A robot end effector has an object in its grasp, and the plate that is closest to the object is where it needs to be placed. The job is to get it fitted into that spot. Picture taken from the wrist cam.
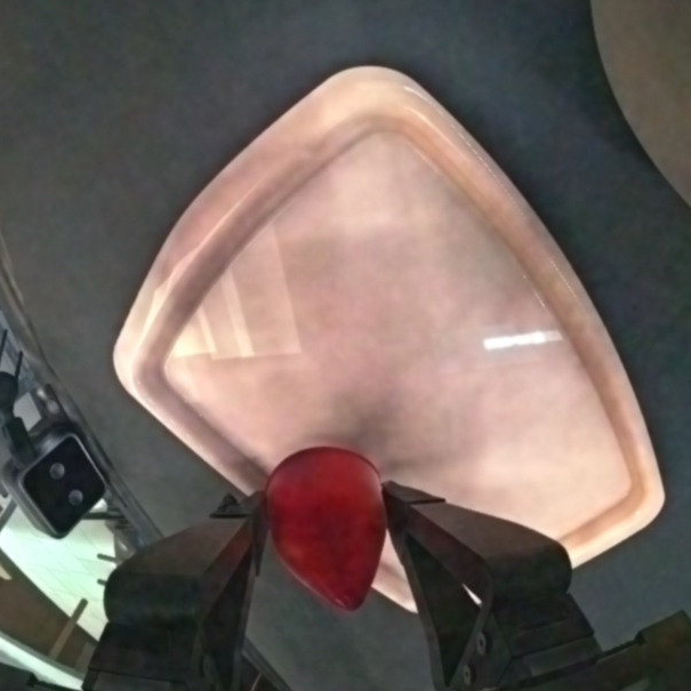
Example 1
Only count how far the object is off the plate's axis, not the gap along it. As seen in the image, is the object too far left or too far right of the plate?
Too far left
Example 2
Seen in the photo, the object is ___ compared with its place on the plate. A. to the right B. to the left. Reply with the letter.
B
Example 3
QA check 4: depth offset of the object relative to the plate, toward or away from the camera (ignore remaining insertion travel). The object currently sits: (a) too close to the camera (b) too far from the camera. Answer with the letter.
b
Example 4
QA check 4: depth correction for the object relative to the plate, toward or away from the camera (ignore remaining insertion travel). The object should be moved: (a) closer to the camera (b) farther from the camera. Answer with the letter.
a
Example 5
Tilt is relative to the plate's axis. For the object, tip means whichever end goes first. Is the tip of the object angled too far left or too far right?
Too far left
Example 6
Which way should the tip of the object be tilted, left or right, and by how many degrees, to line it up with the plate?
Right, 14 degrees
